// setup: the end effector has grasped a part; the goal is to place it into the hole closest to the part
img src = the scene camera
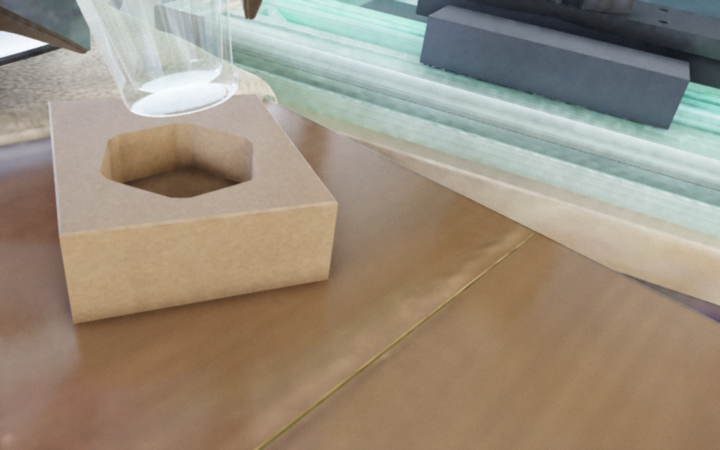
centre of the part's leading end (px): (184, 98)
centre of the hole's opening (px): (182, 156)
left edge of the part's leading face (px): (127, 108)
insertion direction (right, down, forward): [-0.13, 0.83, 0.54]
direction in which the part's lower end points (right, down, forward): [0.10, 0.86, 0.51]
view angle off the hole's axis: 62°
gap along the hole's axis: 5.2 mm
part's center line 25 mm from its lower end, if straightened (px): (182, 20)
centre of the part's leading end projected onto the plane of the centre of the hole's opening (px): (184, 113)
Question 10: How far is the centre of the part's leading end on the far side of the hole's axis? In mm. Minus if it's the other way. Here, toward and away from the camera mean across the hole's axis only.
30.7
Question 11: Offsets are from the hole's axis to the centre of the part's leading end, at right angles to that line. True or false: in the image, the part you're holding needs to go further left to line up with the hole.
True
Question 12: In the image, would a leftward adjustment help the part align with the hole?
Yes
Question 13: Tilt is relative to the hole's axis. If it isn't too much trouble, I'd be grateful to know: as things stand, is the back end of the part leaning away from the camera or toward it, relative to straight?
Away
